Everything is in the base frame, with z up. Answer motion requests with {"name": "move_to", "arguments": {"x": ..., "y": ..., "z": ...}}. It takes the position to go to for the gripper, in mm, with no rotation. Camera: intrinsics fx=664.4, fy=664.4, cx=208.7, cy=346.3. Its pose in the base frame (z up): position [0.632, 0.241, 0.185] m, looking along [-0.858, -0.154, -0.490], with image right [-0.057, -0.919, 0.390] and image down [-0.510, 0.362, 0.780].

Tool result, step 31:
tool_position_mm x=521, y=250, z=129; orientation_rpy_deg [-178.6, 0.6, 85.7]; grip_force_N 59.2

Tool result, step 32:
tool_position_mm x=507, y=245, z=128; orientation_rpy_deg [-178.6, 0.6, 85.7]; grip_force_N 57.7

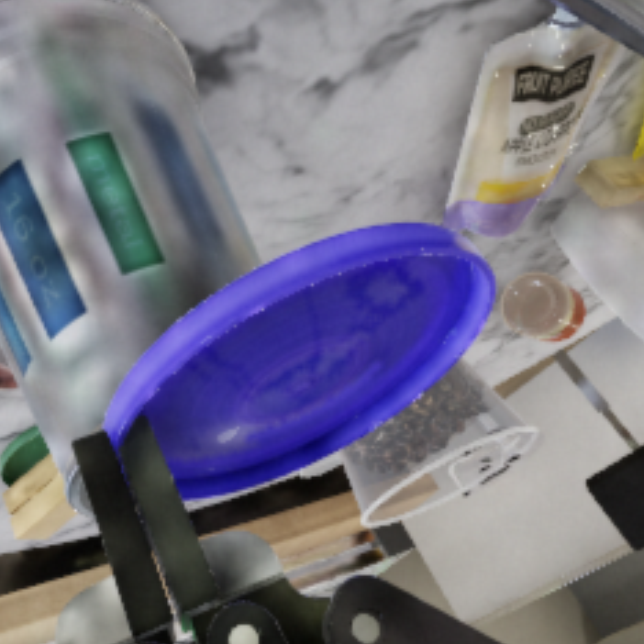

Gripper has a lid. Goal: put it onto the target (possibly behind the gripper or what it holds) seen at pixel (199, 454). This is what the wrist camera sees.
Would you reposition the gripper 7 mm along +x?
{"name": "move_to", "arguments": {"x": 514, "y": 245, "z": 128}}
